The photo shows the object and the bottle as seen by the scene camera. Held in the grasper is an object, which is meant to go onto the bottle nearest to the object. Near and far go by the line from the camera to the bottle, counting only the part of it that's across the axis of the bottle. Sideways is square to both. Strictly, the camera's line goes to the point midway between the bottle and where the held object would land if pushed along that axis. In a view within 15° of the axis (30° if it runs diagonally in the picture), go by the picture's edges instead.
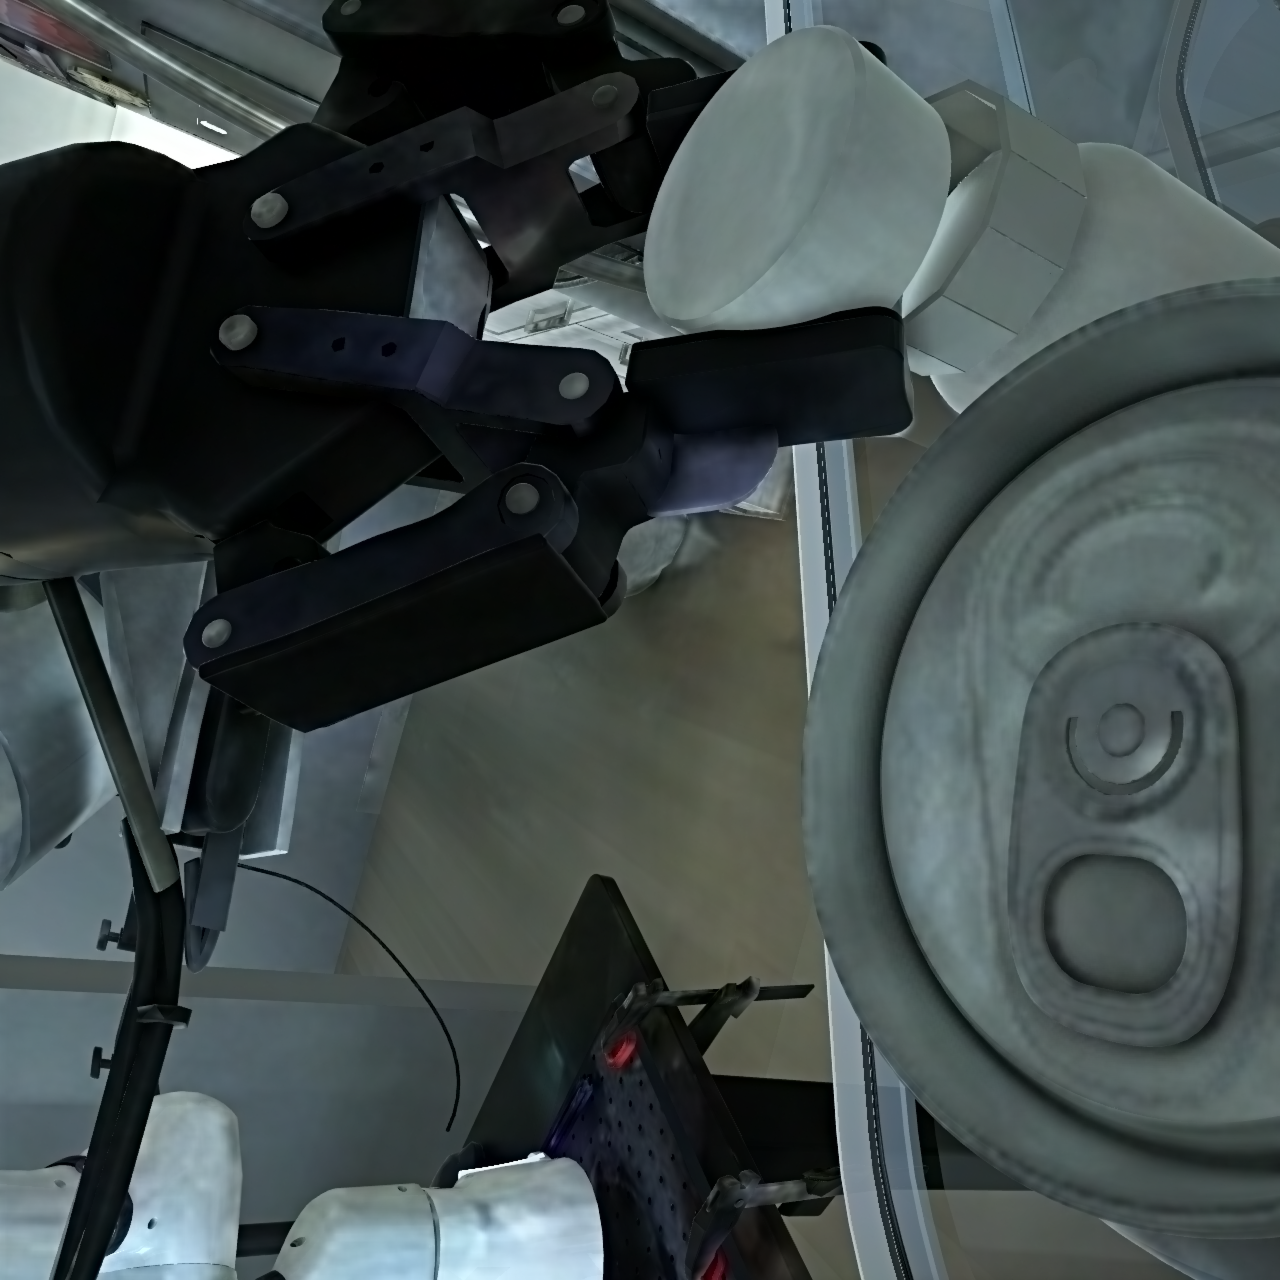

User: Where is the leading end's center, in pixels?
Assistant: (827, 242)
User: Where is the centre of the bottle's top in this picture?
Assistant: (905, 215)
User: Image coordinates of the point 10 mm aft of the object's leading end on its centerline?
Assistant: (780, 208)
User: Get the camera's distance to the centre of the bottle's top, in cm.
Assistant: 16.5 cm
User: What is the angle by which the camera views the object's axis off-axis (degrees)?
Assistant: 56
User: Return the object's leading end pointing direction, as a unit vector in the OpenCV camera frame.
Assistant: [0.78, 0.26, 0.57]
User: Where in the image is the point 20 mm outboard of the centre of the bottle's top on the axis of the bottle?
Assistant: (797, 154)
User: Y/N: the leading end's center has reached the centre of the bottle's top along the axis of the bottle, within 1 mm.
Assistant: No
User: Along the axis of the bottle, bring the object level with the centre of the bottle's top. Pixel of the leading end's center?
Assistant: (862, 260)
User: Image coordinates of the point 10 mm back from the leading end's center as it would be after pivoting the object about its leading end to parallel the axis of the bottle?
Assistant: (773, 214)
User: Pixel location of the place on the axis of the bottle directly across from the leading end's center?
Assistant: (869, 195)
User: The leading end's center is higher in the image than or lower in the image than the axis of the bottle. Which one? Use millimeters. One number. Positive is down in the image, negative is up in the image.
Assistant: 8
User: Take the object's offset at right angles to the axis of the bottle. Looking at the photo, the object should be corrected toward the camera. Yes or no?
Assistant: Yes
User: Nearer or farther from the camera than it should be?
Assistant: farther
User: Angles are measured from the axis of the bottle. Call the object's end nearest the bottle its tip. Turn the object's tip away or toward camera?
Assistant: toward
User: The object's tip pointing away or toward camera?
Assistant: away
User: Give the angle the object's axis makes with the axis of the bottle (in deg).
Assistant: 8
